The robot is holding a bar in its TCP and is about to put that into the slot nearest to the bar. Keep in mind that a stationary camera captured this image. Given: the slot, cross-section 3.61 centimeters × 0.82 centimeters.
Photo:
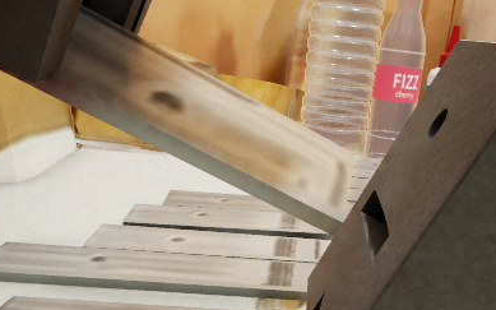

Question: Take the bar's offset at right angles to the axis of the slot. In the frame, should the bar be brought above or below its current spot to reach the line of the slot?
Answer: Below
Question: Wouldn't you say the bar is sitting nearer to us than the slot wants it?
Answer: No
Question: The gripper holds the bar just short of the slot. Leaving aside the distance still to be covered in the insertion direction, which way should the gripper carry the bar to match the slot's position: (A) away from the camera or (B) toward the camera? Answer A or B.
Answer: B
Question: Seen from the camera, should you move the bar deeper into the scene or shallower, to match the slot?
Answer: Shallower
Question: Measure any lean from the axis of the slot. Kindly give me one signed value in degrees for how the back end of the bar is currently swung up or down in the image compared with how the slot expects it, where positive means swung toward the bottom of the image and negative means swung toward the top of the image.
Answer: +1.9°
